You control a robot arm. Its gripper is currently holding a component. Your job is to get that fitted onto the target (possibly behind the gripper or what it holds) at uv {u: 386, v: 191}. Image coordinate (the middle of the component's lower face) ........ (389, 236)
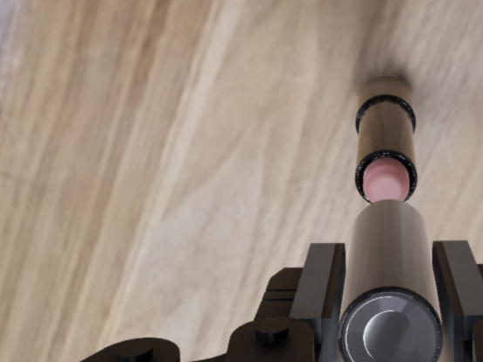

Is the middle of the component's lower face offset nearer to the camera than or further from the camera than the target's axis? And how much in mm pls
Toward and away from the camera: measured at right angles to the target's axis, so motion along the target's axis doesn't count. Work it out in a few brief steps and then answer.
Leading end at (389, 236), target at (386, 191)
Gap along the axis ≈ 5.1 mm
Pushed straight on, it lands at (389, 226)
Its miss has a component of 35.7 px further from the camera
Scale that way ≈ 3.69 px/mm
Offset = 35.7 / 3.69 = 9.7 mm
=> further, 9.7 mm
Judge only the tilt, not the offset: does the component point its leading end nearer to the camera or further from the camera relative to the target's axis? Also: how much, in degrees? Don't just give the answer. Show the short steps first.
If it were straight, the component would be seen about 28° from end-on
It's seen about 18° from end-on
Its back end leans 28 - 18 = 10° nearer to the camera, so its leading end points further from the camera
=> further, 10 deg
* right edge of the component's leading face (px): (428, 236)
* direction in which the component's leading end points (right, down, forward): [0.02, -0.08, 1.00]
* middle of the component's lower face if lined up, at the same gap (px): (386, 200)
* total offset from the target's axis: 9.7 mm
